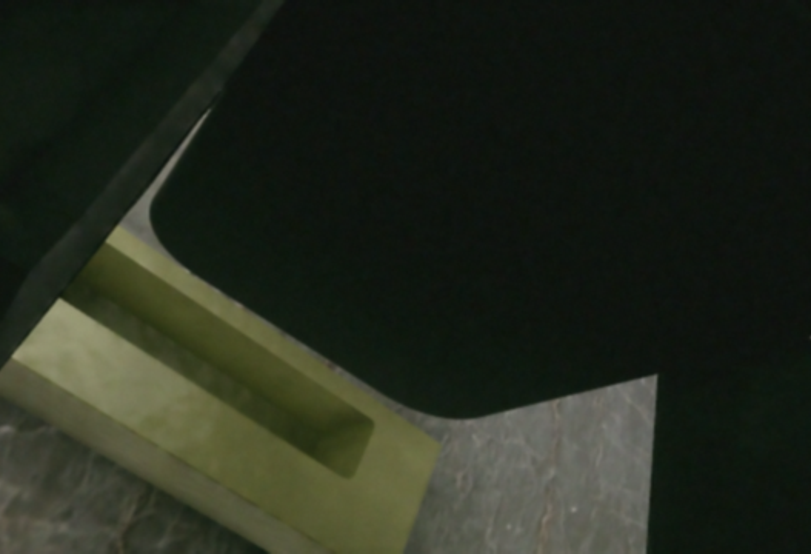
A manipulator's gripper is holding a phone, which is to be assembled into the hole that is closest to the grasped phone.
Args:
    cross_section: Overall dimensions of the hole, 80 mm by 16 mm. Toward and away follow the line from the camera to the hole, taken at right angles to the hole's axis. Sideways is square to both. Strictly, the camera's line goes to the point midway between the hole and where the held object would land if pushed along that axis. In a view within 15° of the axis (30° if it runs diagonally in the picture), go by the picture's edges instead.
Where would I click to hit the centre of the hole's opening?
(224, 361)
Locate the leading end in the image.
(303, 316)
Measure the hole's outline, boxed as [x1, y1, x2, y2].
[43, 229, 377, 483]
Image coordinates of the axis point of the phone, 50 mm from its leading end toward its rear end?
(446, 227)
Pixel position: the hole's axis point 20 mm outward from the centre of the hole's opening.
(259, 341)
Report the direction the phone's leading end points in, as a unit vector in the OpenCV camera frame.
[-0.47, 0.31, 0.83]
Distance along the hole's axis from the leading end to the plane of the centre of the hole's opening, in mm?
21.5 mm
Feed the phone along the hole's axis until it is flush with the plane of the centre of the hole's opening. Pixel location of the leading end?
(263, 340)
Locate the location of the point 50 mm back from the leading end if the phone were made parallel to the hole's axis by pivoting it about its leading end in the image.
(449, 232)
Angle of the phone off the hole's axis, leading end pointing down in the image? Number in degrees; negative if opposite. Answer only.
1
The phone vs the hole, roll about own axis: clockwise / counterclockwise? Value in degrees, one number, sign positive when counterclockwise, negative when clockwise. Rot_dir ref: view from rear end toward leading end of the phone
2
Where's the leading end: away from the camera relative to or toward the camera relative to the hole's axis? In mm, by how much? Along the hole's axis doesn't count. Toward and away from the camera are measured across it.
Away, 10.8 mm
